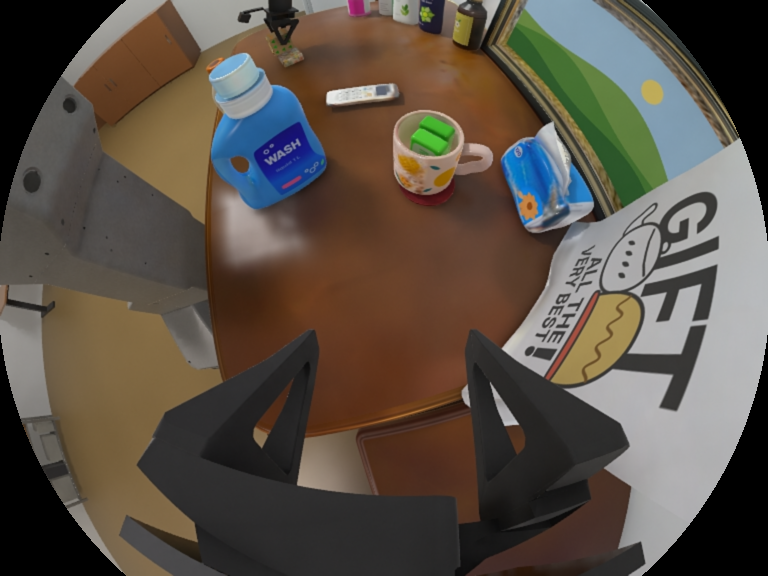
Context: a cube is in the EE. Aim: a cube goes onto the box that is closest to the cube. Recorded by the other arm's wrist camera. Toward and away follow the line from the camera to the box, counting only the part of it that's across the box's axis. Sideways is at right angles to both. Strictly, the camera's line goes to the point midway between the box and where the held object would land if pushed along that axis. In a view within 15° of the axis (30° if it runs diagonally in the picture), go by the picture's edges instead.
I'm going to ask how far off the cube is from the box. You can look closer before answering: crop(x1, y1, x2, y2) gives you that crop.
crop(210, 0, 310, 100)
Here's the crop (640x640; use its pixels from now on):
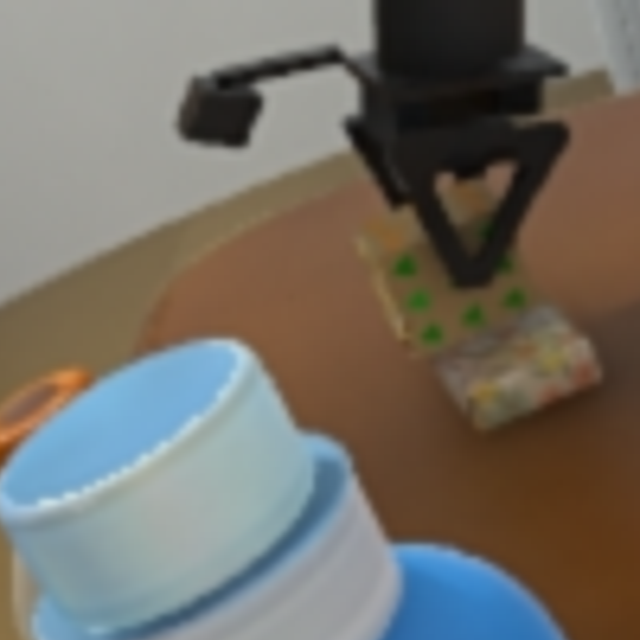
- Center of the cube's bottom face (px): (464, 315)
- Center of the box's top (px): (494, 328)
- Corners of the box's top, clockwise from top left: (407, 318), (520, 269), (590, 342), (466, 396)
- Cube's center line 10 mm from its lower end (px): (457, 297)
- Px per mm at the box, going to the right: 2.5
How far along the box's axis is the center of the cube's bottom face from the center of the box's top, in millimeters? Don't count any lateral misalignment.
Hard to tell at this size: probably 0 to 65 mm. A closer look would settle it.
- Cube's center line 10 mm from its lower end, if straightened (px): (458, 297)
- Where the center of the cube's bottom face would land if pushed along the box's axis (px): (468, 326)
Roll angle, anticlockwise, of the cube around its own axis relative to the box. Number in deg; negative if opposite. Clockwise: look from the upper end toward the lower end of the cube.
-0.5
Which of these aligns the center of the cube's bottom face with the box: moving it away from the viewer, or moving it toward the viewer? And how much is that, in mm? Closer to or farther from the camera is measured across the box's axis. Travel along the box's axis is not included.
Unclear from this view: probably between 33.0 mm toward and 4.0 mm toward. A closer look or another angle would help.
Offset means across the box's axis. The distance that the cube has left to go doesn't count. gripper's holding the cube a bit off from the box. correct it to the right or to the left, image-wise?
to the right
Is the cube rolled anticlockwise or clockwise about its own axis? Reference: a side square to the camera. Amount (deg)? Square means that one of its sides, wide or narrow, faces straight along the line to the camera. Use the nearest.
Anticlockwise, 6.5°
